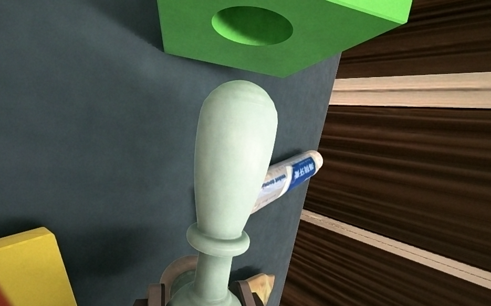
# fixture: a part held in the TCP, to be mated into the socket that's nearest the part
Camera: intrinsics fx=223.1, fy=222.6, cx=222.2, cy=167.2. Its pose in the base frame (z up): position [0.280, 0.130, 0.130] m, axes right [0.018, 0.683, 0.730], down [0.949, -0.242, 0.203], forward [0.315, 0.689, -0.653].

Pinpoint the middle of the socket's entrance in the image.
x=251, y=29
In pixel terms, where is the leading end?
x=245, y=81
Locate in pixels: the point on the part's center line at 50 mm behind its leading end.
x=224, y=201
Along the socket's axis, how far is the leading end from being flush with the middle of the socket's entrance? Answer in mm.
21.8 mm
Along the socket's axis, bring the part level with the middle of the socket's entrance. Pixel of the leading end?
x=253, y=23
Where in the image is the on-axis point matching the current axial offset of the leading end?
x=243, y=84
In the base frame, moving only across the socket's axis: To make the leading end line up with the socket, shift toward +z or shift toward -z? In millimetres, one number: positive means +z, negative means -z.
-3.3
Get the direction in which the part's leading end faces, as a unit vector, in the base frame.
[-0.96, 0.28, -0.01]
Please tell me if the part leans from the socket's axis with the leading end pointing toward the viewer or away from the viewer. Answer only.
away
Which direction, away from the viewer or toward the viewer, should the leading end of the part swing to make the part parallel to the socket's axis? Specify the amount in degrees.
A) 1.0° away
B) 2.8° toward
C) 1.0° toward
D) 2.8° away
B
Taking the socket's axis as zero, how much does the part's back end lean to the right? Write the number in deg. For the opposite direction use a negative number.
-1.5
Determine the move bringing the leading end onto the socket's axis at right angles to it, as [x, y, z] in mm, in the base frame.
[0.8, 3.4, -3.3]
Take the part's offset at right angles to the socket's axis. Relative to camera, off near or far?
Near
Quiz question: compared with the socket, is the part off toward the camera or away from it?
Toward it
